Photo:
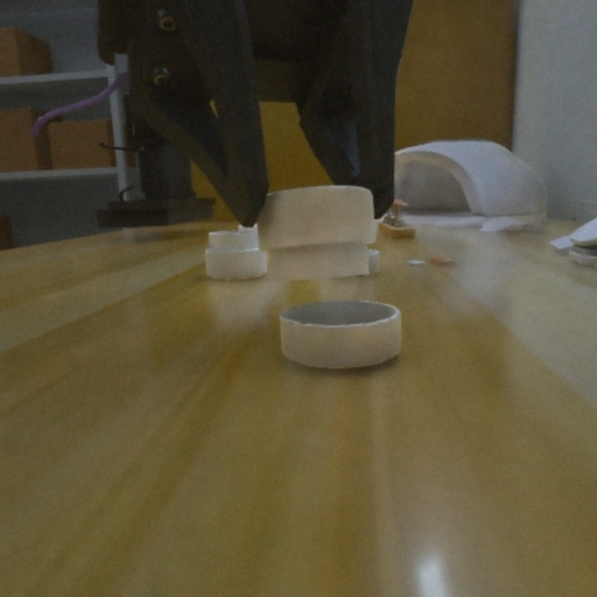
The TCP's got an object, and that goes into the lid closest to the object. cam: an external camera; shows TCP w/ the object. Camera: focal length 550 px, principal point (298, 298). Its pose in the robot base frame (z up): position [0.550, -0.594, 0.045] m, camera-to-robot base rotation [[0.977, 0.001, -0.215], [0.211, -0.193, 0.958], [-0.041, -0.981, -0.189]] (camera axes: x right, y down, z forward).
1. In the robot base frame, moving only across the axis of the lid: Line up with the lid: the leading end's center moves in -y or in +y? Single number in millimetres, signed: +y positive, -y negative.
-7.4

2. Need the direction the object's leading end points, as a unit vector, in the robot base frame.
[0.06, -0.12, -0.99]

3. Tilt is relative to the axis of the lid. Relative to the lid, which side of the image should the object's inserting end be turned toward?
Left

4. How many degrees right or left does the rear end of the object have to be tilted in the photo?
2° right.

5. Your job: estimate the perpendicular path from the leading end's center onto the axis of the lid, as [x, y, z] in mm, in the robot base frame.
[6.8, -7.4, 0.0]

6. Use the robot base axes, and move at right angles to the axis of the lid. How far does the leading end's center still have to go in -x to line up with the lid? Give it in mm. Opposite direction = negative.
-6.8

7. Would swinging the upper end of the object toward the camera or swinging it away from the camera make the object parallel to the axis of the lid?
Toward

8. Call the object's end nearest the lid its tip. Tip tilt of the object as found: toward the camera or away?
As found, the tip is tilted 8° toward the camera.

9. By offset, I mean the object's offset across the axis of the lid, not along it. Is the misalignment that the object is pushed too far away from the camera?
Yes

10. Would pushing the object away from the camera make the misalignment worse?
Yes
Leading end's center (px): (319, 277)
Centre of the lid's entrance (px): (339, 312)
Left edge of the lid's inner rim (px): (284, 313)
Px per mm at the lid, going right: 3.6
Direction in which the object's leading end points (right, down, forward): [0.07, 1.00, 0.06]
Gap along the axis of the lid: 8.7 mm
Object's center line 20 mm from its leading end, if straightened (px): (317, 208)
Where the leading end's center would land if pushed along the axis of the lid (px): (320, 306)
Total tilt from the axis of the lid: 8°
